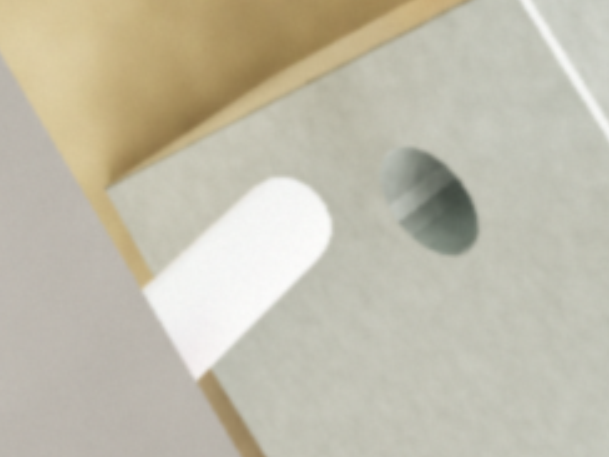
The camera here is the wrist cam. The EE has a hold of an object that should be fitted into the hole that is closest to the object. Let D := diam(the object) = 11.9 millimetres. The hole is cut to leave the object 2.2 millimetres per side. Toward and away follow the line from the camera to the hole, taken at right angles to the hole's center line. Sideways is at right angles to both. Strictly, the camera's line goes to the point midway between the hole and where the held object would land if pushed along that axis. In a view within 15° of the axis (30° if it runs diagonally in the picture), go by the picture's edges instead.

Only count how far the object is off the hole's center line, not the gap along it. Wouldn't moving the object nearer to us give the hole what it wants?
Yes
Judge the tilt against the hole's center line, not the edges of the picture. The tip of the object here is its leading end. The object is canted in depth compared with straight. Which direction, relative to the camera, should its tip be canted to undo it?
Toward the camera
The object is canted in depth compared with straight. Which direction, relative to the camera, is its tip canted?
Away from the camera
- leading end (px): [296, 212]
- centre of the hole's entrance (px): [428, 201]
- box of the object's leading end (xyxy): [258, 173, 335, 251]
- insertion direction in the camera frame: [0.75, -0.46, 0.48]
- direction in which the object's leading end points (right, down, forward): [0.59, -0.42, 0.69]
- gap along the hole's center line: 16.8 mm
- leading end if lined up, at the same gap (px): [342, 267]
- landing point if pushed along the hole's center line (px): [382, 150]
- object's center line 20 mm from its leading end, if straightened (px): [184, 293]
